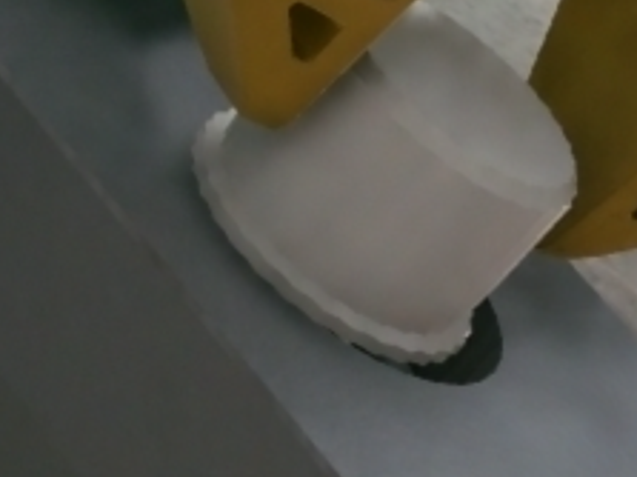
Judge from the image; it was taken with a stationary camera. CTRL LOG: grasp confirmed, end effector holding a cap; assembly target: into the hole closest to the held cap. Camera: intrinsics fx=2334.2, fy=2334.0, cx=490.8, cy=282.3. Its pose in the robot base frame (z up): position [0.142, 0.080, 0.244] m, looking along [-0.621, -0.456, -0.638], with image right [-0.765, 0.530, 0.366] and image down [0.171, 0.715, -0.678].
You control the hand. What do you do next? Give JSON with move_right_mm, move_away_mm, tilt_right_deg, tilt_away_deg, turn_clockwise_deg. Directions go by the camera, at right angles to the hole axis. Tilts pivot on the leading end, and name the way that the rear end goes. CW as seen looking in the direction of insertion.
{"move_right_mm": 2.7, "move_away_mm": 3.9, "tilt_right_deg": -1, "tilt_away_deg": 0, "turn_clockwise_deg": 0}

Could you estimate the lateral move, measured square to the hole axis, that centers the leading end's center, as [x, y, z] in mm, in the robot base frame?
[-4.4, 0.1, -1.6]

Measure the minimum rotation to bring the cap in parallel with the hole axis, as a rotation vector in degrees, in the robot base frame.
[1, 1, 0]

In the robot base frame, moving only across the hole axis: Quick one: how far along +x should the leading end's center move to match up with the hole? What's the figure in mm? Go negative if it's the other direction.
-4.4

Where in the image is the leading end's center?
[330, 238]

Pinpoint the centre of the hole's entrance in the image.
[356, 249]

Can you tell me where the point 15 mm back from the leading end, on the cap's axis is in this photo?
[425, 130]

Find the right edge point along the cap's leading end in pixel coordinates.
[458, 349]

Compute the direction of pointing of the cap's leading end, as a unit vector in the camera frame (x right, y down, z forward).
[-0.63, 0.68, 0.39]

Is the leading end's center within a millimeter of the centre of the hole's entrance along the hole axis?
yes

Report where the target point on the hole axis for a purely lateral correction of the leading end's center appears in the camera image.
[362, 243]

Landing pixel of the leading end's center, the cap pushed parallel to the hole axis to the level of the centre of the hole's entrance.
[325, 245]
